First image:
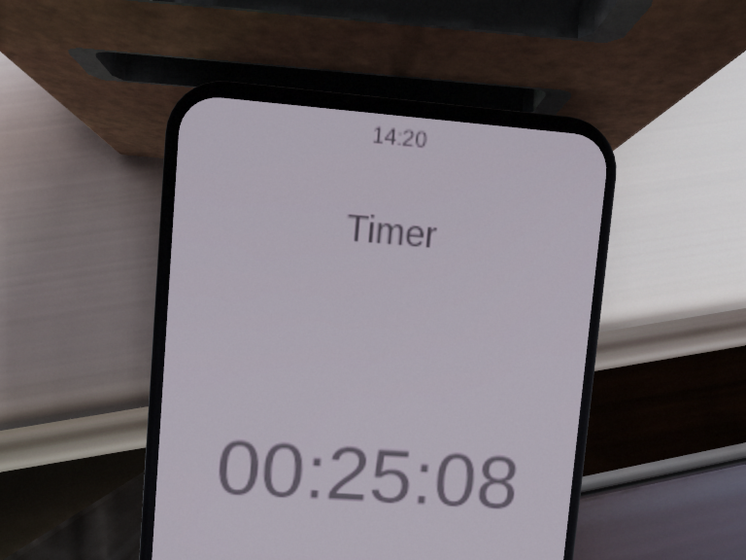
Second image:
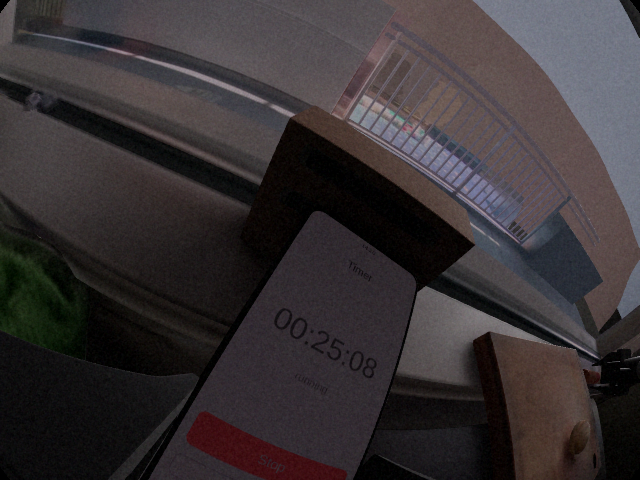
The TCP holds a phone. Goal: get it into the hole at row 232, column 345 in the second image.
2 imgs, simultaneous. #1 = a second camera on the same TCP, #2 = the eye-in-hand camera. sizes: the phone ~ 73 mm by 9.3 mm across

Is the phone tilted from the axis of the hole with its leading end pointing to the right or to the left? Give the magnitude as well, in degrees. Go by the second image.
right, 3°
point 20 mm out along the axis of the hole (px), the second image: (335, 255)
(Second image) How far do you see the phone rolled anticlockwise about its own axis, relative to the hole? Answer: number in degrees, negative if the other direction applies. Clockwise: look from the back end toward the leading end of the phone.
-3
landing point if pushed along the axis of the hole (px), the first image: (401, 81)
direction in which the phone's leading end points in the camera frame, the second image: [0.39, -0.68, 0.62]
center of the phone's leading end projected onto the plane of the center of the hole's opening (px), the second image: (368, 240)
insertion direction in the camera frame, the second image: [0.31, -0.58, 0.75]
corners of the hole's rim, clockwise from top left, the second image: (291, 189), (404, 262), (392, 272), (284, 203)
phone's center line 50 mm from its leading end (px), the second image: (333, 325)
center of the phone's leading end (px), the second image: (366, 244)
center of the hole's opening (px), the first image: (324, 84)
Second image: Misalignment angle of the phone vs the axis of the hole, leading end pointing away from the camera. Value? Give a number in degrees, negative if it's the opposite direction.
-10
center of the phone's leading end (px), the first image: (399, 103)
